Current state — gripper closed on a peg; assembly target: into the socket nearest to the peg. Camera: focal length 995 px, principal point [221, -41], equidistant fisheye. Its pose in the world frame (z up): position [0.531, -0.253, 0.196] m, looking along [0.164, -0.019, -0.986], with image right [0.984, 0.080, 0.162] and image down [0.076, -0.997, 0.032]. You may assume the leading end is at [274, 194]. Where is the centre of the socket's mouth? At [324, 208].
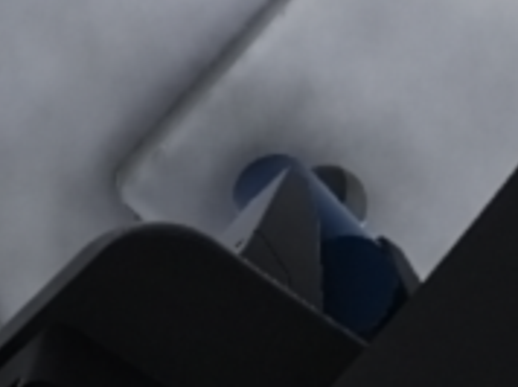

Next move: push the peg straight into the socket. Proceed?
Not yet. Move the peg 9.9 mm right and 3.4 mm down in the image. Then slide it straight in.

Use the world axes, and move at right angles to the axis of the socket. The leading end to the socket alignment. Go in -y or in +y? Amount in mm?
-y, 2.6 mm

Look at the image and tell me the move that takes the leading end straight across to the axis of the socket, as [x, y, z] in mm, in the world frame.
[10.1, -2.6, 0.0]

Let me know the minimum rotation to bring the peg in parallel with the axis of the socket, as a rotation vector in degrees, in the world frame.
[-1, 1, 0]

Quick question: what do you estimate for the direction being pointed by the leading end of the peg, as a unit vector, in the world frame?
[0.01, 0.02, -1.00]

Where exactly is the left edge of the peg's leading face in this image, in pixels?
[232, 196]

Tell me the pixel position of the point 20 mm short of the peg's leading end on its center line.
[298, 227]

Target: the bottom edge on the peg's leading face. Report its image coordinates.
[274, 235]

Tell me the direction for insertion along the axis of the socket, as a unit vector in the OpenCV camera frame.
[-0.16, -0.03, 0.99]

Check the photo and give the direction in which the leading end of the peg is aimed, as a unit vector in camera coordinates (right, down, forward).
[-0.15, -0.05, 0.99]

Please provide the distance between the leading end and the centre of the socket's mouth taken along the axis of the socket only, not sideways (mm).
0.7 mm

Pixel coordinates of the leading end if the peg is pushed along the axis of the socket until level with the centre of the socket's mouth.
[274, 194]

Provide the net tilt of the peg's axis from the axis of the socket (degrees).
1°
